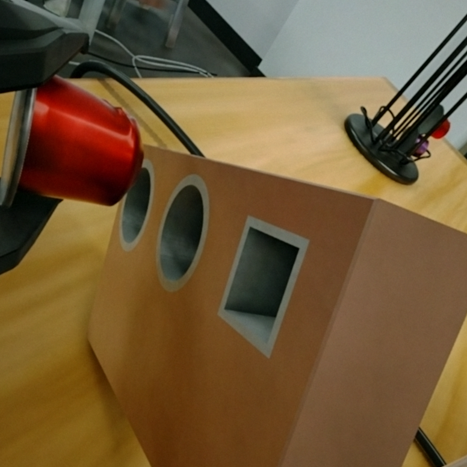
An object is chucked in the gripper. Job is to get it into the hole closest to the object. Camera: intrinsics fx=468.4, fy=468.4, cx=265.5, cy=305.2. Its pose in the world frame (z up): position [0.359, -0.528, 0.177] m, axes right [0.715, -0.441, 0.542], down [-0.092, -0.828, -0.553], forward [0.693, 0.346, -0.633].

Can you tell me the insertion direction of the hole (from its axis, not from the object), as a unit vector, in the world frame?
[0.96, -0.28, 0.00]

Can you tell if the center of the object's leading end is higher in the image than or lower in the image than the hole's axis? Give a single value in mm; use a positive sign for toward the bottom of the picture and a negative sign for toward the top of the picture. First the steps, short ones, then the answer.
Leading end at (135, 164), hole at (180, 233)
Gap along the axis ≈ 17.4 mm
Pushed straight in, it lands at (196, 184)
Its miss has a component of 51.6 px toward the top of the picture
Scale that way ≈ 3.57 px/mm
Offset = 51.6 / 3.57 = 14.5 mm
Answer: -14.5

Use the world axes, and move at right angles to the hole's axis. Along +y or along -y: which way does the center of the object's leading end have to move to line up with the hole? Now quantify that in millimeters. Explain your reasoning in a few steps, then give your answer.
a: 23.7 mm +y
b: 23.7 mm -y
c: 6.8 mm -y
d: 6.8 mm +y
Move toward the bottom of the picture ≈ 14.4 mm, along [-0.18, -0.61, -0.77]
Move to the far side ≈ 2.7 mm, along [0.21, 0.74, -0.64]
y: 14.4 × -0.61 + 2.7 × 0.74 = -6.8 mm
Answer: c

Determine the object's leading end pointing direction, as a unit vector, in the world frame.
[0.96, -0.27, 0.01]

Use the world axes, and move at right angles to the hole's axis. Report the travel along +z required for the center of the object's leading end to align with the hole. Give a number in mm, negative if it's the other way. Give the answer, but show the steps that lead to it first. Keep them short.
Move toward the bottom of the picture ≈ 14.4 mm, along [-0.18, -0.61, -0.77]
Move to the far side ≈ 2.7 mm, along [0.21, 0.74, -0.64]
z: 14.4 × -0.77 + 2.7 × -0.64 = -12.8 mm
Answer: -12.8

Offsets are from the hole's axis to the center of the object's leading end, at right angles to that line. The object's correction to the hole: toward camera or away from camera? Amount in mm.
Away from camera, 2.7 mm.

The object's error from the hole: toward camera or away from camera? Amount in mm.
Toward camera, 2.7 mm.

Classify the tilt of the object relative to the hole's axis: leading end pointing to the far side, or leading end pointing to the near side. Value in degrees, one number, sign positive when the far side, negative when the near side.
0

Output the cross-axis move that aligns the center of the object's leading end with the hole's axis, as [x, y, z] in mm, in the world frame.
[-2.0, -6.9, -12.8]
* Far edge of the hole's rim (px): (163, 226)
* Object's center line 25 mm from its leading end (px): (29, 131)
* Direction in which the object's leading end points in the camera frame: [0.81, 0.13, 0.57]
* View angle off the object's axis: 74°
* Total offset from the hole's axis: 14.7 mm
